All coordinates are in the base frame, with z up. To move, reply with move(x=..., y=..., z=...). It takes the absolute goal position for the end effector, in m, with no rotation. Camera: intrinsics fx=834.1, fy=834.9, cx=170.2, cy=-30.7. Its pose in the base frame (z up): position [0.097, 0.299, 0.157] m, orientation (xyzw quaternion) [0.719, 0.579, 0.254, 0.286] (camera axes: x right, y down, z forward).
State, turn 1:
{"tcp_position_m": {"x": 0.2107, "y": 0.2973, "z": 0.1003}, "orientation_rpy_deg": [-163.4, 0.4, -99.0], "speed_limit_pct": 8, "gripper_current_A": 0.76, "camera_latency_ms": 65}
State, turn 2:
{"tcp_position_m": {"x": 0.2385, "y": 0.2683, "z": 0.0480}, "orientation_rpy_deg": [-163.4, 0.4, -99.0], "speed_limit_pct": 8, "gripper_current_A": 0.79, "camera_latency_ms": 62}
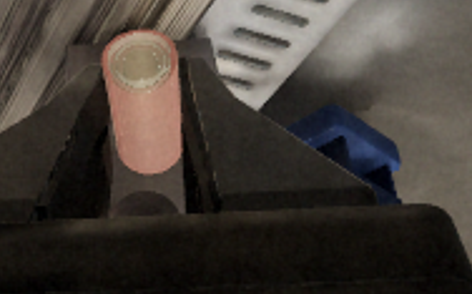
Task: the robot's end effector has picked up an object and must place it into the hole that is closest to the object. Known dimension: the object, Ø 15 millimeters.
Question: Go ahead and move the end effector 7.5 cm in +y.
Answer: move(x=0.2385, y=0.3433, z=0.0480)
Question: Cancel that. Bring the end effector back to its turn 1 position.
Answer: move(x=0.2107, y=0.2973, z=0.1003)
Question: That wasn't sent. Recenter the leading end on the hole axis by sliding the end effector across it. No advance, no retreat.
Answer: move(x=0.2387, y=0.2689, z=0.0552)
